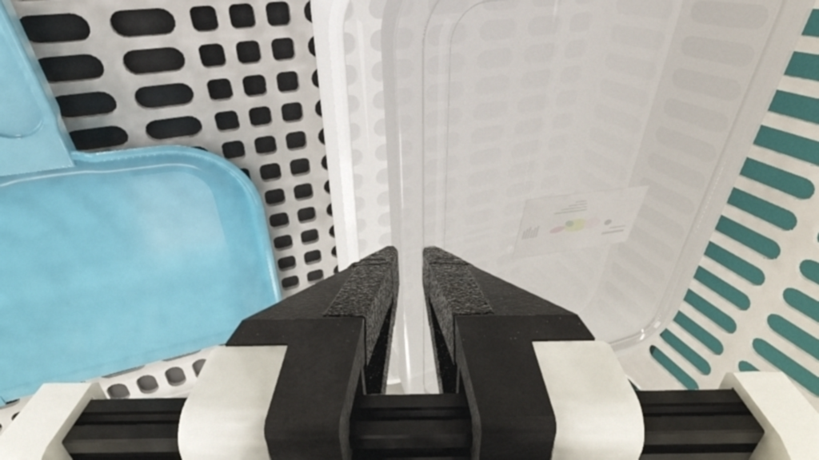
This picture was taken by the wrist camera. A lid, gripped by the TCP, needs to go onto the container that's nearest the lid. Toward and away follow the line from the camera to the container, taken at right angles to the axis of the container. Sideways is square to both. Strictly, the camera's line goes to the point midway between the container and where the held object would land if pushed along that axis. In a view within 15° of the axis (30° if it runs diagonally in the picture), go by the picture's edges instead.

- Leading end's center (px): (567, 208)
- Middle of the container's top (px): (507, 201)
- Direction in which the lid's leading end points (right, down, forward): [-0.32, -0.55, 0.77]
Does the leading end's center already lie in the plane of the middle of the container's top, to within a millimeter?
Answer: No
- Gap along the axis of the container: 20 mm
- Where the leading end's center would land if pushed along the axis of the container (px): (538, 187)
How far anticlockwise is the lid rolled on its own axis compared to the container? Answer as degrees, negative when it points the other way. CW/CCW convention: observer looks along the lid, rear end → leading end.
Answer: 2
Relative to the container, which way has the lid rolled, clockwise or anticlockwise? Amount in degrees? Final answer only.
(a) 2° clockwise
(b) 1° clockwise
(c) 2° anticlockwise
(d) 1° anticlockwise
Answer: c
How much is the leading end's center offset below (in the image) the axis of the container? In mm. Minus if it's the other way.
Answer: -13
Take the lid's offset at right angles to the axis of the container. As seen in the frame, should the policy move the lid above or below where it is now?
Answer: Below
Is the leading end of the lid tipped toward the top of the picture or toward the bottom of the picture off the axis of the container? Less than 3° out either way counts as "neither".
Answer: Up
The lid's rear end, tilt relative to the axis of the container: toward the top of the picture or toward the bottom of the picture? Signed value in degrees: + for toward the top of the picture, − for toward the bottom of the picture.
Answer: -4
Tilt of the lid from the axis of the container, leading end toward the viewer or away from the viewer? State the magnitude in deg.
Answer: Away, 3°
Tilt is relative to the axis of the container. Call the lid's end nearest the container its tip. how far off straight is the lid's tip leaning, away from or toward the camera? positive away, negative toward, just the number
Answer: +3°
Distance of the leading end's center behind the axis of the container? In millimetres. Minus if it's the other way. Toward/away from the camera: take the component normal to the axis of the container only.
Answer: 10
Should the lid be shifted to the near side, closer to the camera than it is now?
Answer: Yes
